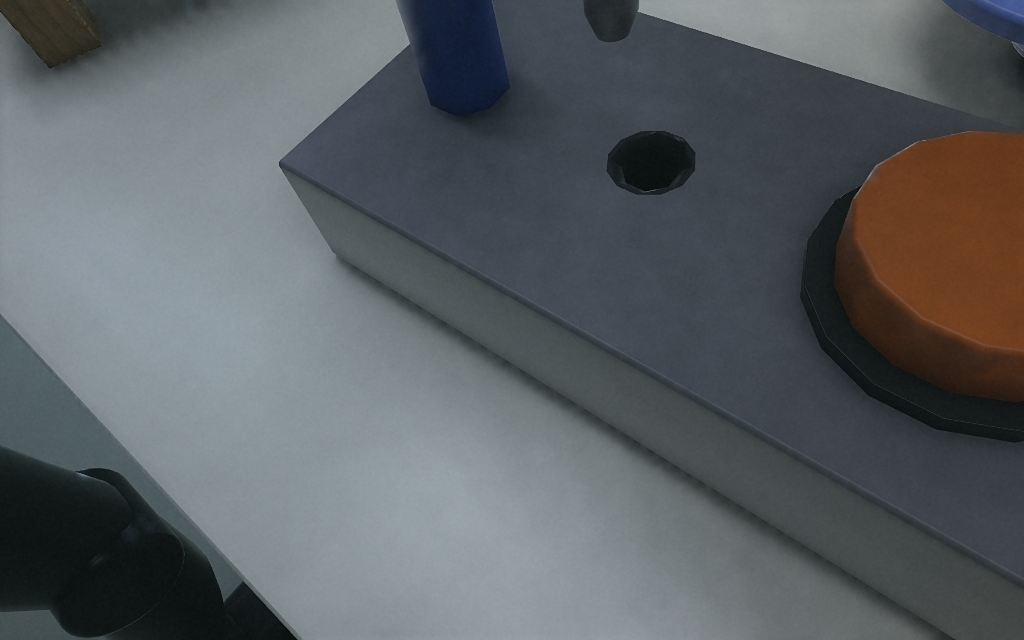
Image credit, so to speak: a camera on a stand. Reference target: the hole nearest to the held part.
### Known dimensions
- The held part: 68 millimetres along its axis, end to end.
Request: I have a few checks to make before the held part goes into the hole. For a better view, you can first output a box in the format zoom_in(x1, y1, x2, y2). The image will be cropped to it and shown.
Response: zoom_in(510, 0, 750, 240)
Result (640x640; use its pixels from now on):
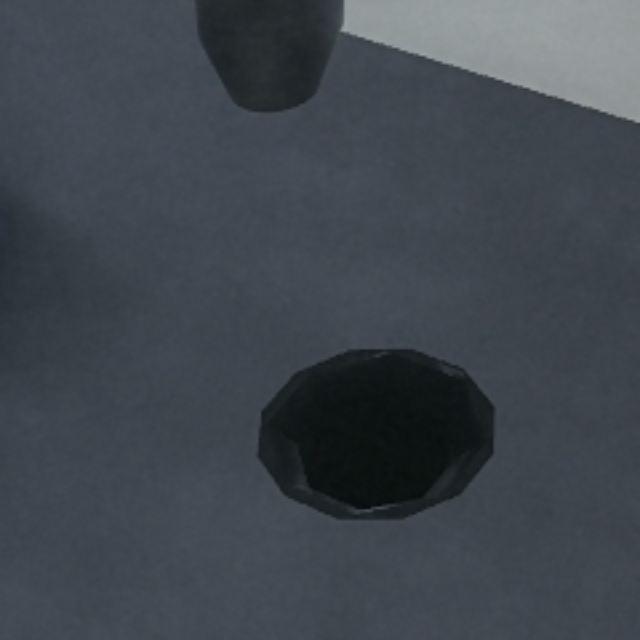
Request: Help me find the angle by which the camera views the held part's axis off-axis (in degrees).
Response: 60.8°
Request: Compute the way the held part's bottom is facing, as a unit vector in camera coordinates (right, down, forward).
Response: [0.16, 0.63, 0.76]
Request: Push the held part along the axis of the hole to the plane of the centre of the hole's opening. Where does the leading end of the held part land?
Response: [291, 391]
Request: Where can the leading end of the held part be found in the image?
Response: [274, 93]
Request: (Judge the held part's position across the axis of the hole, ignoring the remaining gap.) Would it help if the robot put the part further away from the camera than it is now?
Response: No
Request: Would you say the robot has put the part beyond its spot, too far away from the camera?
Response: Yes
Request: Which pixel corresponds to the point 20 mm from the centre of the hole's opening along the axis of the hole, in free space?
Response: [373, 178]
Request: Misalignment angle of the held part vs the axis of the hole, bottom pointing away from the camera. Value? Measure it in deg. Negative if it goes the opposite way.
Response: -7.3
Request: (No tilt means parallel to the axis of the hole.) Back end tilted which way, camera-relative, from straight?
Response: Away from the camera.
